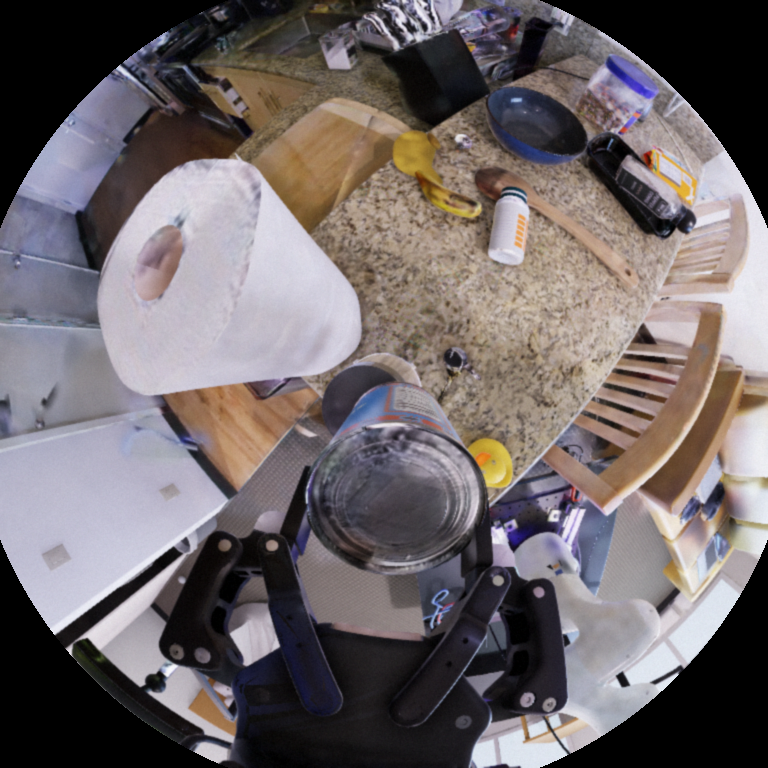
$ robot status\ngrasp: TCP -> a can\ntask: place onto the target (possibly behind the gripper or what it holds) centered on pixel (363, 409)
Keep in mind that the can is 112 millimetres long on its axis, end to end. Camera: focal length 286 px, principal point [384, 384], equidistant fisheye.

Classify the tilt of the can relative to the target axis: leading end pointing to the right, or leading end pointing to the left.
left
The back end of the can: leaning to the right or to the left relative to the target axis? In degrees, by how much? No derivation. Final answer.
3° right
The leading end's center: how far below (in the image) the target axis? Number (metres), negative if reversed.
+0.0131
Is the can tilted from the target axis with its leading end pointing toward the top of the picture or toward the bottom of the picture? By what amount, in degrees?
4° up
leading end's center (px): [397, 430]
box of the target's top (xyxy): [321, 365, 407, 452]
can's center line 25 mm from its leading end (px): [397, 440]
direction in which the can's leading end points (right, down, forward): [0.05, -0.14, 0.99]
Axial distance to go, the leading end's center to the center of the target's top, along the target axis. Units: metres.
Unclear when looking along the axis: probably 0.0090 to 0.0330 m. A side view would help.
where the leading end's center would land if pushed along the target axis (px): [398, 426]
